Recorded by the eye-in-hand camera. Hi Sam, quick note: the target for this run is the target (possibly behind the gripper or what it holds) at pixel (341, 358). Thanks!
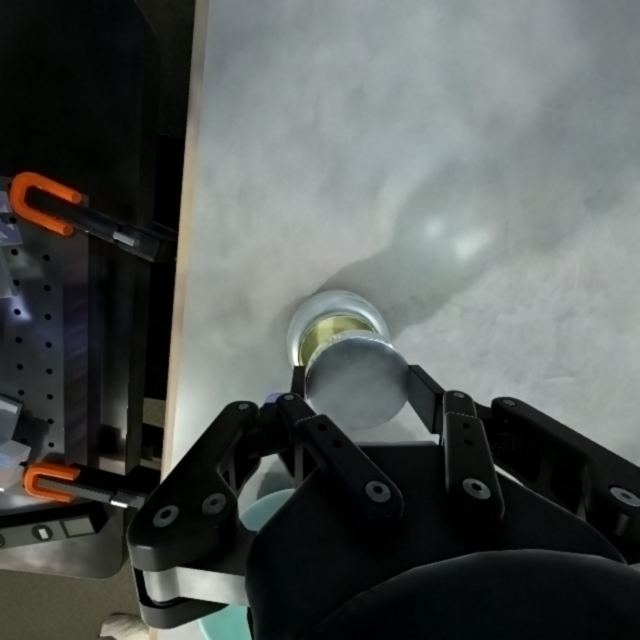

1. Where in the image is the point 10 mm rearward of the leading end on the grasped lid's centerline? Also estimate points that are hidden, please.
[358, 384]
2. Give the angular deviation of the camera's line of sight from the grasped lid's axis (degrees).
30 degrees
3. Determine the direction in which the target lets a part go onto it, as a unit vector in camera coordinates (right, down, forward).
[-0.02, -0.20, 0.98]
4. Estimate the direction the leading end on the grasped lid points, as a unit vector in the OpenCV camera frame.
[-0.02, -0.30, 0.95]
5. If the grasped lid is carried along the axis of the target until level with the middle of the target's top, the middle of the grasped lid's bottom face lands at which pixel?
[353, 370]
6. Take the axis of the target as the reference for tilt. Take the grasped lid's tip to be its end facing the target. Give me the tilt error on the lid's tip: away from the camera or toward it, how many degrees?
Toward the camera, 5°
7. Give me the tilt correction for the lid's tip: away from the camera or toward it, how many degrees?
Away from the camera, 5°
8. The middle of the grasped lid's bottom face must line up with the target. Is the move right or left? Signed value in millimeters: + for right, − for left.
-4.8
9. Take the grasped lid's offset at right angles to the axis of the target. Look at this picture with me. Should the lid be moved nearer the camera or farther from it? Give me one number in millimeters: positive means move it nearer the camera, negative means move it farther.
+11.0 mm
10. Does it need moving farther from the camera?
No.
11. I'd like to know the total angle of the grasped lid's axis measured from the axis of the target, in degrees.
6 degrees
